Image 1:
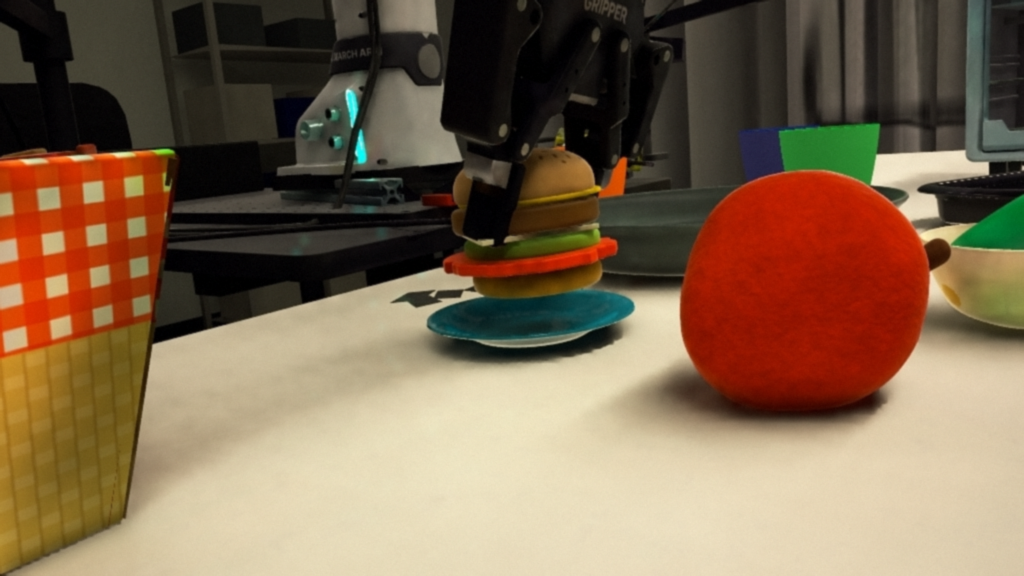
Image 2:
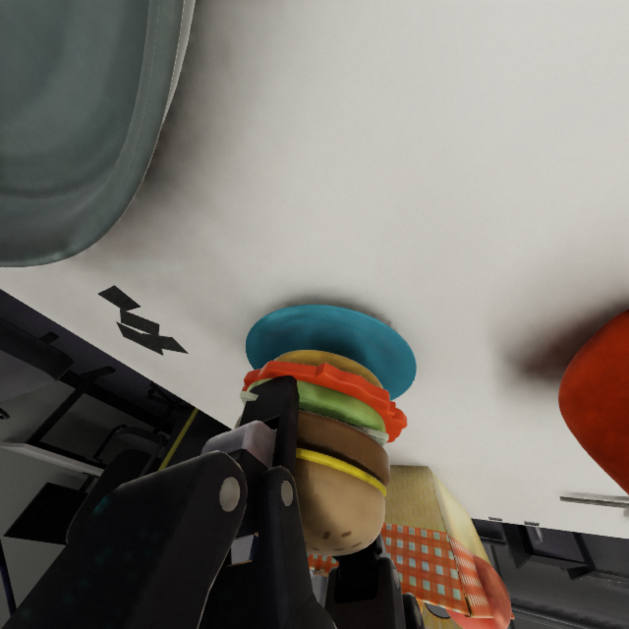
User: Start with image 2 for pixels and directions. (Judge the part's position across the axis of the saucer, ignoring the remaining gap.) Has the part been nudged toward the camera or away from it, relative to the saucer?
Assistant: Toward it

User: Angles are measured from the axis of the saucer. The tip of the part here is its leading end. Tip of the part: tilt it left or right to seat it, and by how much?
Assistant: Left by 2°
